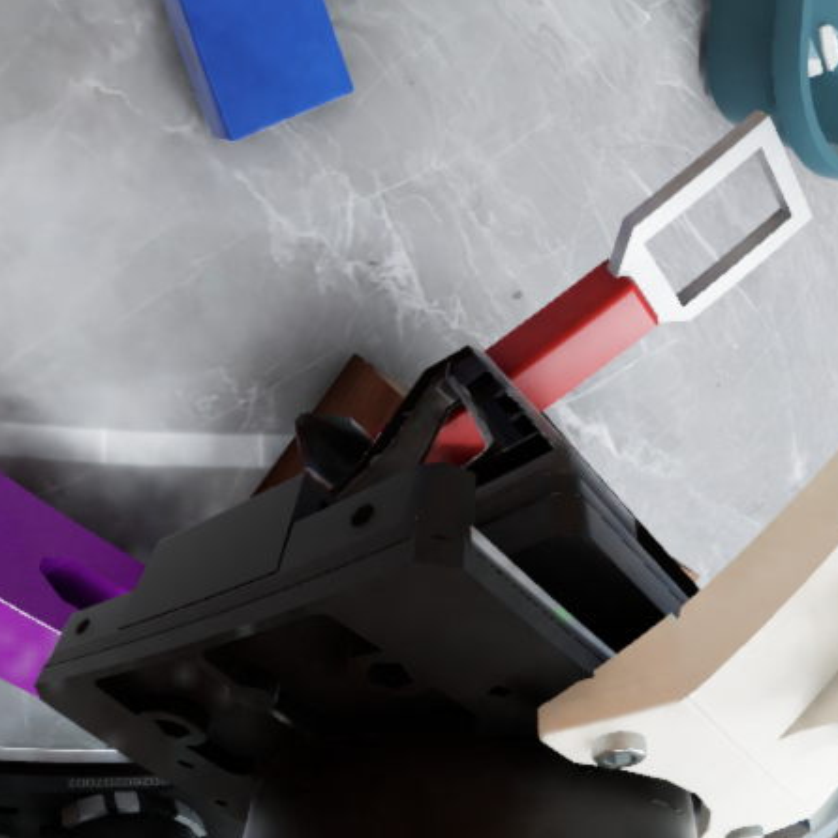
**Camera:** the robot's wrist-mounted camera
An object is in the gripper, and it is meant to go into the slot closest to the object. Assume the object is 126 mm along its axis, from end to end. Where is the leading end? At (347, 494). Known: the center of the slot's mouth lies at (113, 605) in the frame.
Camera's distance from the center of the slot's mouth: 23.9 cm
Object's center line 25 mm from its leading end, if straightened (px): (430, 440)
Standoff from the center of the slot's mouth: 88 mm
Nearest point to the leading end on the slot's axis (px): (331, 471)
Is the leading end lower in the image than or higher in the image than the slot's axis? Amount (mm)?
7 mm lower
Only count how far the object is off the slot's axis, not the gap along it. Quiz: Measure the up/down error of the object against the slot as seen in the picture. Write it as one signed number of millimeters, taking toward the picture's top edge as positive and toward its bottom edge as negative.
-7 mm
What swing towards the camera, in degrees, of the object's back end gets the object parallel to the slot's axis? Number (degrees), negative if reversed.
7
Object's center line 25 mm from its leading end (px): (433, 437)
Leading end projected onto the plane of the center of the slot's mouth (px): (125, 624)
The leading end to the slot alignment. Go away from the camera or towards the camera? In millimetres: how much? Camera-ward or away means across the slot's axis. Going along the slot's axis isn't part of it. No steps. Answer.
0 mm
